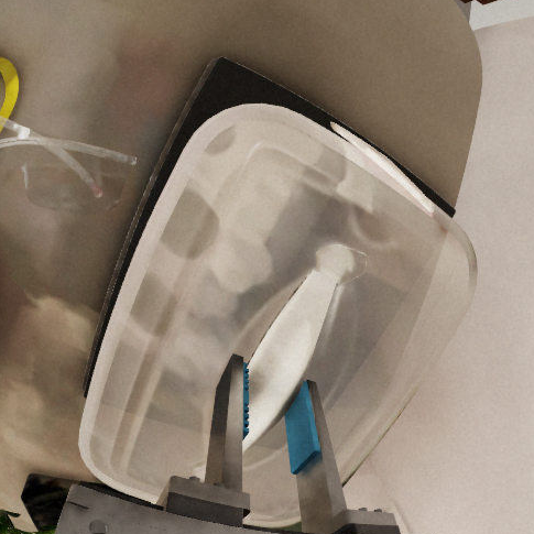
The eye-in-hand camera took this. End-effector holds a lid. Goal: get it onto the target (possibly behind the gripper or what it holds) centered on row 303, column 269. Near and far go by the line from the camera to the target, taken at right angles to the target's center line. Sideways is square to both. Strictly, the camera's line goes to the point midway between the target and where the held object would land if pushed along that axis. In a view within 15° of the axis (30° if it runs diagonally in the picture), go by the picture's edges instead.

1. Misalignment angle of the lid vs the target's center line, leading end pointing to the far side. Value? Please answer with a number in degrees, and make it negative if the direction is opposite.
7
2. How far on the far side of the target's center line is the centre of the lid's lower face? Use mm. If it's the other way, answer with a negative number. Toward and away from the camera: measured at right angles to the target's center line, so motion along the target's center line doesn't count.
10
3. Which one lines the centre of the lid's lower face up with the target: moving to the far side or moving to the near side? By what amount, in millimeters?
10 mm to the near side
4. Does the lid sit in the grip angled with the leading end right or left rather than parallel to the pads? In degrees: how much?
0°
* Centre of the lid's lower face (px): (271, 372)
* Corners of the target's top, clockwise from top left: (220, 55), (457, 210), (297, 454), (82, 398)
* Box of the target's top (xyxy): [82, 55, 457, 454]
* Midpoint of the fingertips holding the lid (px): (267, 384)
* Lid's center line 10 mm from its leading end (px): (274, 381)
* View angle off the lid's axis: 31°
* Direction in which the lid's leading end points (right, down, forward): [-0.13, -0.36, 0.93]
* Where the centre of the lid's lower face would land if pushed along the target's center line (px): (254, 323)
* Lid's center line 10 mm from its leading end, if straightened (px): (275, 383)
